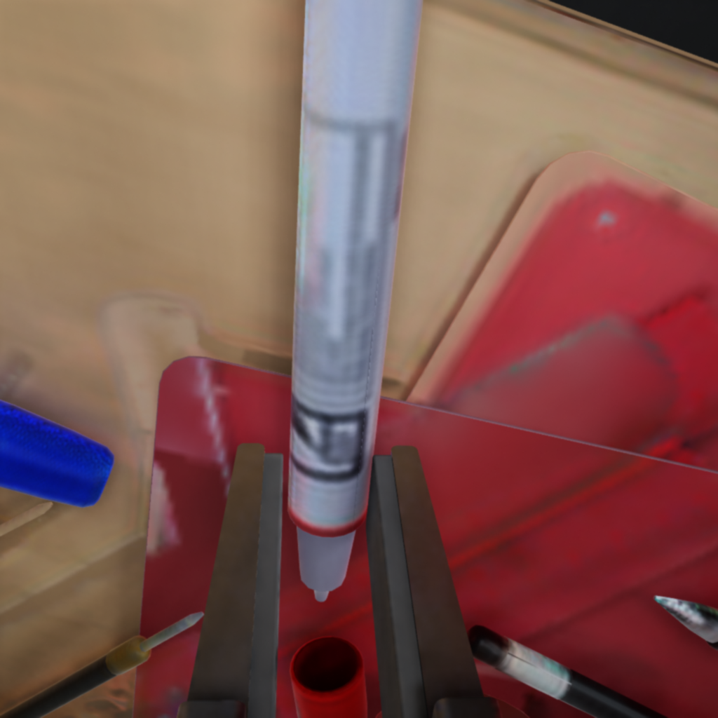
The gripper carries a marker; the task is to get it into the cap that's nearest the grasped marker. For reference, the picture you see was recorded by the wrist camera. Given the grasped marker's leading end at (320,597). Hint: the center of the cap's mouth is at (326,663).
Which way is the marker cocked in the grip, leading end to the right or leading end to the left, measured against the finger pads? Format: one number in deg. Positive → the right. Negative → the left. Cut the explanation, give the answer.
-1

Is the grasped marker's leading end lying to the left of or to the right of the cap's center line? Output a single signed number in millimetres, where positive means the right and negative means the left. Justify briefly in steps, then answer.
Leading end at (320,597), cap at (326,663)
Gap along the axis ≈ 22.9 mm
Pushed straight in, it lands at (329,675)
Its miss has a component of 1.9 px to the right
Scale that way ≈ 4.66 px/mm
Offset = 1.9 / 4.66 = 0.4 mm
Answer: 0.4

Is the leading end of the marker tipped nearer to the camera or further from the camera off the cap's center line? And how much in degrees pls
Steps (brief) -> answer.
Leading end at (320,597)
50 mm back along its center line: (338,395)
If it were straight, that would be at (296,381)
The difference has a component of 14.7 px nearer to the camera
At about 3.06 px/mm, that's 14.7 / 3.06 = 4.8 mm
Its tail end leans asin(4.8 / 50) = 6° that way, so its leading end points further from the camera
Answer: 6 degrees further

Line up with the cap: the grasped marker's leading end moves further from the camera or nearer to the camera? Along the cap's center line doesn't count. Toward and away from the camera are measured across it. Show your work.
Leading end at (320,597), cap at (326,663)
Gap along the axis ≈ 22.9 mm
Pushed straight in, it lands at (329,675)
Its miss has a component of 11.6 px nearer to the camera
Scale that way ≈ 3.82 px/mm
Offset = 11.6 / 3.82 = 3.0 mm
Answer: further

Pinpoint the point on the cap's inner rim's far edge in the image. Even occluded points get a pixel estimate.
(323,639)

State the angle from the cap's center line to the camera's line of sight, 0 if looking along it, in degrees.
40

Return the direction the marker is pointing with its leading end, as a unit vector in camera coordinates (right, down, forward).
[-0.09, 0.83, 0.55]

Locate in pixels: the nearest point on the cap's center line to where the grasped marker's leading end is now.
(317,586)

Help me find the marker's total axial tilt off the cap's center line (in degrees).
9
